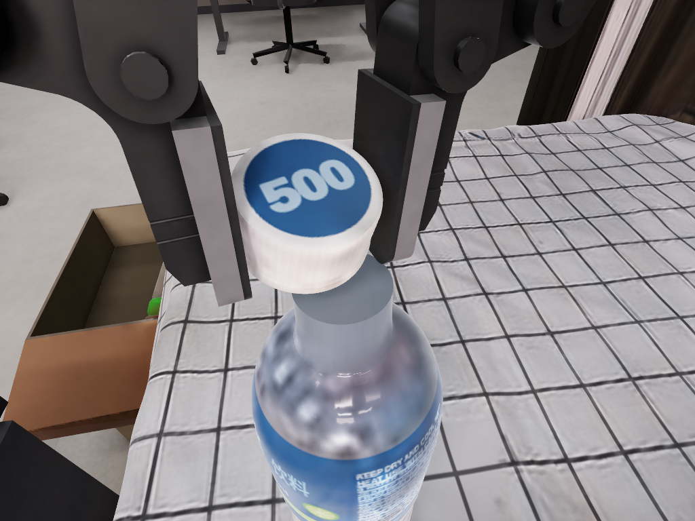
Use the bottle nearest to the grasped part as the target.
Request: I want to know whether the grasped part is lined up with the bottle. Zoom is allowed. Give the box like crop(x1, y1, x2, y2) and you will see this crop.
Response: crop(90, 110, 410, 430)
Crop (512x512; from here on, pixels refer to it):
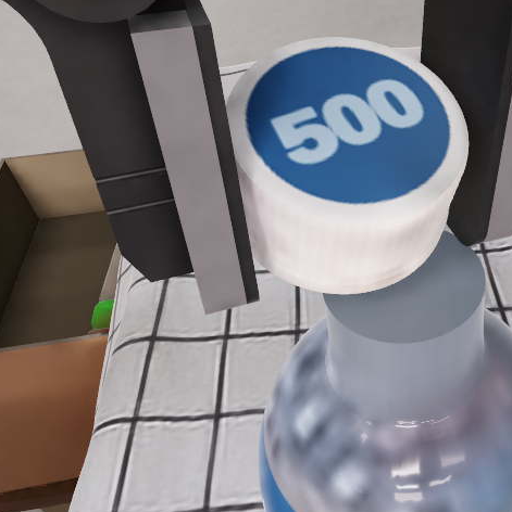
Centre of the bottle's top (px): [403, 277]
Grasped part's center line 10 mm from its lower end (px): [346, 155]
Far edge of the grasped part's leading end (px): [340, 115]
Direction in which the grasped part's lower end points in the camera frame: [-0.18, 0.50, 0.85]
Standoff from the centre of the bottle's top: 12.3 mm
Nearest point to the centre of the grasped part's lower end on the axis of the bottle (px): [400, 217]
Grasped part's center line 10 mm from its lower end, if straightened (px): [332, 140]
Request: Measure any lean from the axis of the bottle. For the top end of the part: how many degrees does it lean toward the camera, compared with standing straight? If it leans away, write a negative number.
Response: +17°
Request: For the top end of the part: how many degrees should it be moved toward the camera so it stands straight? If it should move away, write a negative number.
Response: -17°
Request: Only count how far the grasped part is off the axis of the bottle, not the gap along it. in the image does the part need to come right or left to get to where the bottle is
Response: right
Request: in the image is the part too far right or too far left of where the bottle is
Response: too far left
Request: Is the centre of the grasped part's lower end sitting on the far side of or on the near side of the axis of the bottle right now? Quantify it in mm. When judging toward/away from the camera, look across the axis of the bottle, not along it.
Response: 5.6 mm to the far side
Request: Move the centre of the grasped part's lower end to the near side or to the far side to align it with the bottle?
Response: Near side
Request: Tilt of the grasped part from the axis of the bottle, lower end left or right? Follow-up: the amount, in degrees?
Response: 10° left
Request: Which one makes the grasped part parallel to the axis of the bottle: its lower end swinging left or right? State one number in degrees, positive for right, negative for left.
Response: 10
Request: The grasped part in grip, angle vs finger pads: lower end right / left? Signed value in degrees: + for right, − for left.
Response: 0
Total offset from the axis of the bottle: 10.0 mm
